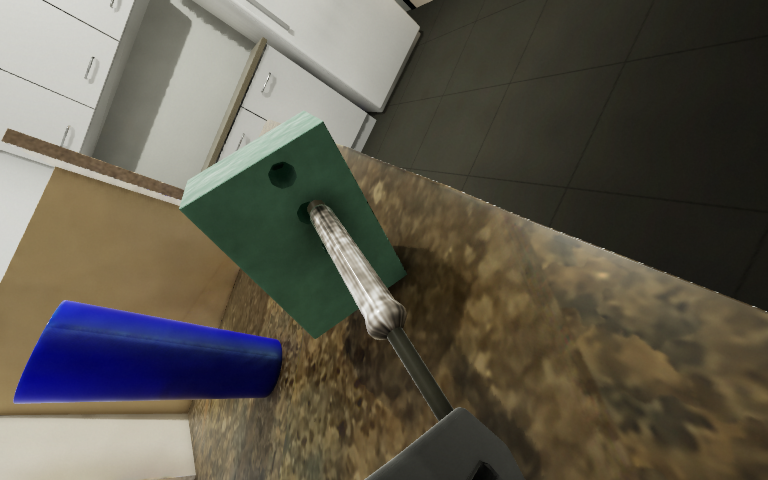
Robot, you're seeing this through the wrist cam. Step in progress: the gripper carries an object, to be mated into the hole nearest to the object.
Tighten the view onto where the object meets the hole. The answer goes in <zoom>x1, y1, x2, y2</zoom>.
<zoom>260, 150, 360, 250</zoom>
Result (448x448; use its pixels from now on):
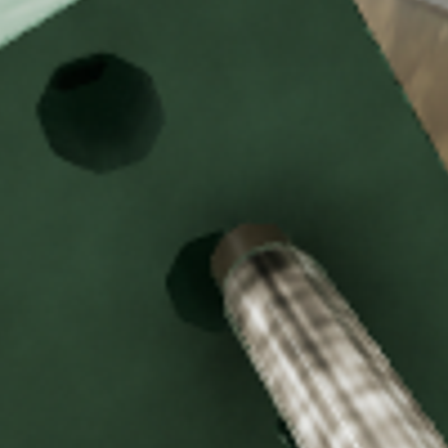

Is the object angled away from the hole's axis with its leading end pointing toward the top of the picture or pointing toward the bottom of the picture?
Up

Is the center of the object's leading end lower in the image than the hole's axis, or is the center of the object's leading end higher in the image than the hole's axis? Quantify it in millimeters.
Higher, 3.3 mm

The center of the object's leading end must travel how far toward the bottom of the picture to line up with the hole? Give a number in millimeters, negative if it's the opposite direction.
+3.3

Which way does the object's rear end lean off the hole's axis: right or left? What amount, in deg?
Right, 4°

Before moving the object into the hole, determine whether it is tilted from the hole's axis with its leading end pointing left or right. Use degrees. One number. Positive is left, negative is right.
+4

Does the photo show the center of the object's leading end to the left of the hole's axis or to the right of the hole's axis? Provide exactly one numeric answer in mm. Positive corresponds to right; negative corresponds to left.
+2.8

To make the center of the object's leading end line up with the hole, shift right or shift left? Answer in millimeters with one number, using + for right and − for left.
-2.8

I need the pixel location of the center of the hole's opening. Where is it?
(222, 282)

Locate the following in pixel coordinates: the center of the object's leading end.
(248, 251)

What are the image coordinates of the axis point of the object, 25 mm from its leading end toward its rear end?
(340, 397)

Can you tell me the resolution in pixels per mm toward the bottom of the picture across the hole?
9.0

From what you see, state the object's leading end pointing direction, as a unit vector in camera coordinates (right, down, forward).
[-0.47, -0.60, 0.65]

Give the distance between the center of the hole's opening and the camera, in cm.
14.7 cm

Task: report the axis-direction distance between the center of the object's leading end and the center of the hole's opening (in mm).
1.1 mm

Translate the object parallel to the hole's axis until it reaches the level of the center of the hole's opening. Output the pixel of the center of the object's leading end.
(246, 247)
